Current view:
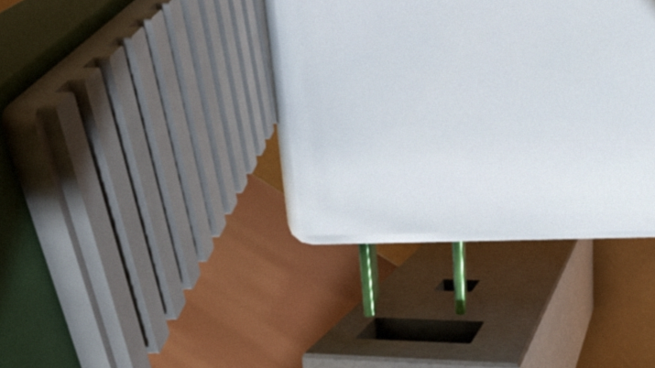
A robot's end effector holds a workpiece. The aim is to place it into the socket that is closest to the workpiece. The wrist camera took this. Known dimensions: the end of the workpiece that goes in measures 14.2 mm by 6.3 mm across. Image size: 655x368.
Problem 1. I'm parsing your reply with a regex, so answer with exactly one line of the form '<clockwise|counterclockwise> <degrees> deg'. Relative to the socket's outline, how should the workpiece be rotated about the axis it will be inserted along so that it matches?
clockwise 12 deg
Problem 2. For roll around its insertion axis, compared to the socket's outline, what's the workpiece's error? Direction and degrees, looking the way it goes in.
Counterclockwise 12°
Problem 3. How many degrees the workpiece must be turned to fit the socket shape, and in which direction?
12° clockwise
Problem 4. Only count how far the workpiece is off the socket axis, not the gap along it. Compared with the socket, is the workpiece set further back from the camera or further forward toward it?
Further forward
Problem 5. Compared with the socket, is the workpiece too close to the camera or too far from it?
Too close
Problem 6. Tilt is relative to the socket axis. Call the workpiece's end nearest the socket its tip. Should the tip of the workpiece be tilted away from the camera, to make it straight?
No
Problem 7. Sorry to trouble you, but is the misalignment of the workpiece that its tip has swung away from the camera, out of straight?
Yes
